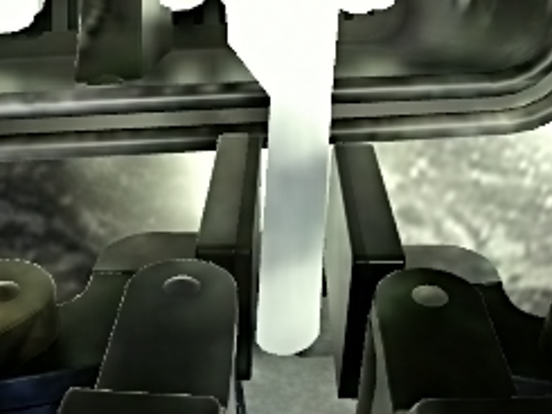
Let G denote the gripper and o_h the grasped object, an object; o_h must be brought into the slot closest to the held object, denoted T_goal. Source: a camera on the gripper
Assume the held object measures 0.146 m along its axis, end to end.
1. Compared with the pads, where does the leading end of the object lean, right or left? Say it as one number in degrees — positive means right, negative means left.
2

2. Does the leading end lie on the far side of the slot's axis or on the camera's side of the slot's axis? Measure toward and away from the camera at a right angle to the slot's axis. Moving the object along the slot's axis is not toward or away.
Camera's side

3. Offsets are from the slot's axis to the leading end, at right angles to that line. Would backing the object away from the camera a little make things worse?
No

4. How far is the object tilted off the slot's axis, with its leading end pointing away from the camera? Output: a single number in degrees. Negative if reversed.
5

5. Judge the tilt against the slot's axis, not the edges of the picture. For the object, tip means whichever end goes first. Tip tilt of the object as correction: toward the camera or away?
As correction, the tip should be tilted 5° toward the camera.
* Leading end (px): (287, 352)
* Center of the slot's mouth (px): (328, 347)

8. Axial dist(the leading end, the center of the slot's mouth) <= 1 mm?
Yes
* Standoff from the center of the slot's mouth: 0.4 mm
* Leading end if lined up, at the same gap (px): (328, 346)
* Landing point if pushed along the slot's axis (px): (287, 353)
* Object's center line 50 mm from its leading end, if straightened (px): (294, 167)
